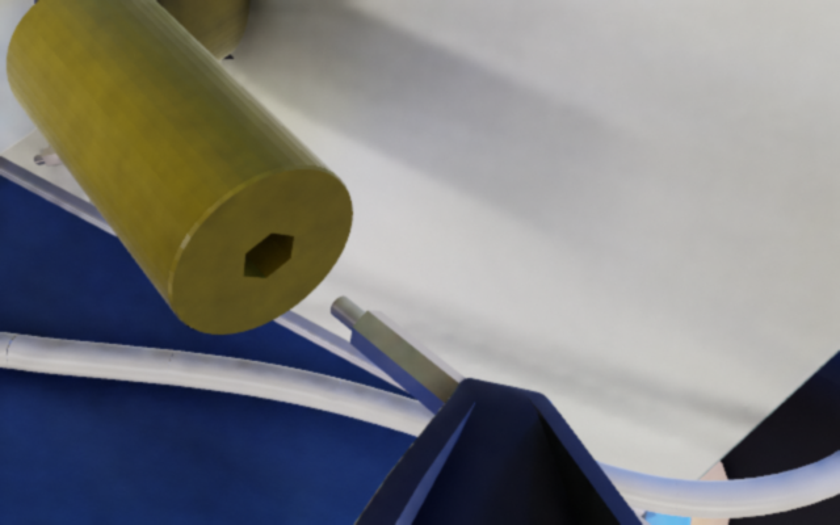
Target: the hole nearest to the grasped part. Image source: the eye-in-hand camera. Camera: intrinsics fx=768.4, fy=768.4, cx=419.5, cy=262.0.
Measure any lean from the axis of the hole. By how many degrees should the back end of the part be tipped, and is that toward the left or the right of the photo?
7°, toward the left.

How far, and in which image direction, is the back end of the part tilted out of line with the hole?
7° to the right

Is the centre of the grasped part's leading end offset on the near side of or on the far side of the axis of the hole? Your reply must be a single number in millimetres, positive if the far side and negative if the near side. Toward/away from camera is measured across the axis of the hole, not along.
-2.0

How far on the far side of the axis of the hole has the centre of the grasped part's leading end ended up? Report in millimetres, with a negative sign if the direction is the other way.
-2.0

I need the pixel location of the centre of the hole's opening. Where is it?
(268, 256)

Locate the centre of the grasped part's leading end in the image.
(337, 304)

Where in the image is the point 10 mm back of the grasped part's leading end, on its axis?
(392, 349)

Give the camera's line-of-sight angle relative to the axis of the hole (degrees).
54

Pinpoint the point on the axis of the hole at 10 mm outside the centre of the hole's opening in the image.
(309, 302)

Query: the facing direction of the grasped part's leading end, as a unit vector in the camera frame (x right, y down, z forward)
[-0.72, -0.52, 0.46]

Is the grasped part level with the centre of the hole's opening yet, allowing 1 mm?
no

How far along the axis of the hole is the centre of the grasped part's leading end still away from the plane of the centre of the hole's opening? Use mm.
14.3 mm

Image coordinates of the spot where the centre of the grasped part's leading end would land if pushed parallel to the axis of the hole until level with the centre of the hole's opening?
(276, 237)
